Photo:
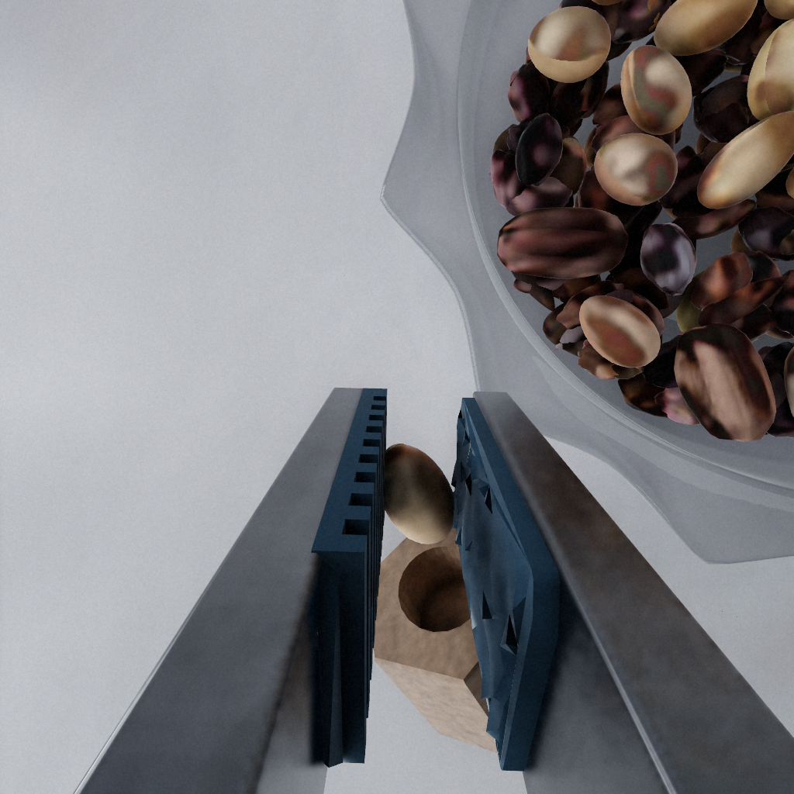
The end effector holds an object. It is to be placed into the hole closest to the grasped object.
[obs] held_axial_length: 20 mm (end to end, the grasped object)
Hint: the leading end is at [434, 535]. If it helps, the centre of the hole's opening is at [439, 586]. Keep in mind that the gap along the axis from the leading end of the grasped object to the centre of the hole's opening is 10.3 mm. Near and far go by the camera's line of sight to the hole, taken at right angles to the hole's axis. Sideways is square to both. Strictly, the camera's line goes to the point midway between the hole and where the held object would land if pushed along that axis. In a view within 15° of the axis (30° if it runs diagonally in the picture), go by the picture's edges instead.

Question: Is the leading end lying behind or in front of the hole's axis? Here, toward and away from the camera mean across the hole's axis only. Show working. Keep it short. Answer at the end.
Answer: Leading end at [434, 535], hole at [439, 586]
Gap along the axis ≈ 10.3 mm
Pushed straight in, it lands at [452, 567]
Its miss has a component of 8.6 px away from the viewer
Scale that way ≈ 4.47 px/mm
Offset = 8.6 / 4.47 = 1.9 mm
Final answer: Behind
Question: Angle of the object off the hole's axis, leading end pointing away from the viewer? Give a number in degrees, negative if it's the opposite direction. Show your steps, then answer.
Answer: If it were straight, the object would be seen about 42° from end-on
It's seen about 49° from end-on
Its back end leans 49 - 42 = 7° away from the viewer, so its leading end points toward the viewer
Final answer: -7
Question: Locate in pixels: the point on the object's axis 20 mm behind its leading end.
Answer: [395, 448]
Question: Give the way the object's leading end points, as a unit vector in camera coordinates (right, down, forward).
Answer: [0.37, 0.85, 0.37]
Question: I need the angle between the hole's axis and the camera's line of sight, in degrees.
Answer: 36 degrees
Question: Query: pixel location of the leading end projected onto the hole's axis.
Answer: [420, 554]
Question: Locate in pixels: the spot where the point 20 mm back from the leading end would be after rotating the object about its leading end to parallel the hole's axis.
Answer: [393, 459]
